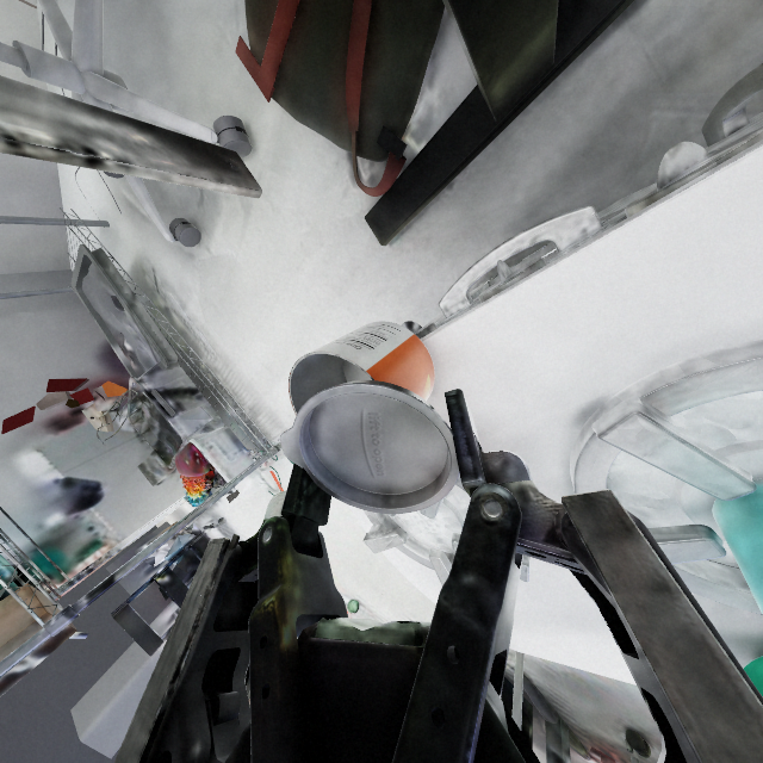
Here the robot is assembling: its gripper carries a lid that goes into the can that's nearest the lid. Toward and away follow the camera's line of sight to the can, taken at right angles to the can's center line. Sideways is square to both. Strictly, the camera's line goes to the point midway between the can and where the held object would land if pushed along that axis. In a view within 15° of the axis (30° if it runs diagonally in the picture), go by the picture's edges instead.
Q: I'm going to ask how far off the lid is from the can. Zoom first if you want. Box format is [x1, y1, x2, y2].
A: [210, 220, 600, 610]
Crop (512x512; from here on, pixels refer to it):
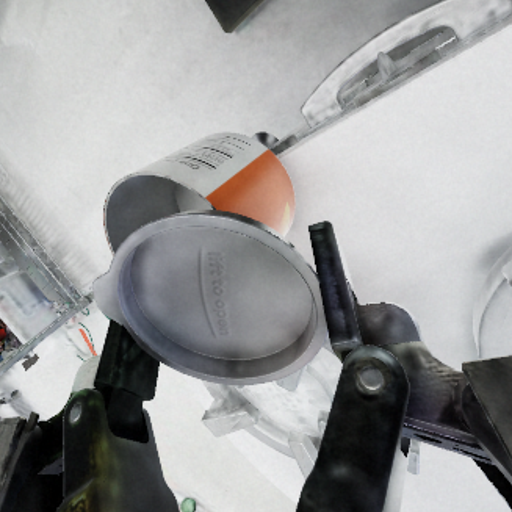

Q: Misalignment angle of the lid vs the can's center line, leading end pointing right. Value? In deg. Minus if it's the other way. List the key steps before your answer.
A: Leading end at [218, 294]
10 mm back along its center line: [211, 317]
If it were straight, that would be at [201, 315]
The difference has a component of 8.0 px right
At about 3.49 px/mm, that's 8.0 / 3.49 = 2.3 mm
Its rear end leans asin(2.3 / 10) = 13° that way, so its leading end points left
=> -13

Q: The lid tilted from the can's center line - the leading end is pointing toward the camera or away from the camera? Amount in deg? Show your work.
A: Leading end at [218, 294]
10 mm back along its center line: [211, 317]
If it were straight, that would be at [201, 315]
The difference has a component of 3.5 px toward the camera
At about 2.12 px/mm, that's 3.5 / 2.12 = 1.7 mm
Its rear end leans asin(1.7 / 10) = 10° that way, so its leading end points away from the camera
=> 10° away

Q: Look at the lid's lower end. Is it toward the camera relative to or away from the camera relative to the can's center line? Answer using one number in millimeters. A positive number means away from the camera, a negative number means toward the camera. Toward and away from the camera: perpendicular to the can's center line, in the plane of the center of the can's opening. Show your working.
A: Leading end at [218, 294], can at [168, 252]
Gap along the axis ≈ 11.8 mm
Pushed straight in, it lands at [235, 272]
Its miss has a component of 31.4 px toward the camera
Scale that way ≈ 1.89 px/mm
Offset = 31.4 / 1.89 = 16.6 mm
=> -16.6

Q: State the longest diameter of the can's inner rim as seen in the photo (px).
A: 166

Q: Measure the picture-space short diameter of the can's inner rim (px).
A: 107

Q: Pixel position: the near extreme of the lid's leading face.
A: [278, 232]

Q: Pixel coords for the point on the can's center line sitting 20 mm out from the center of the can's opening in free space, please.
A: [132, 284]

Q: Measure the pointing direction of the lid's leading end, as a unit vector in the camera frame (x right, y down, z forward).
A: [0.19, -0.48, 0.86]
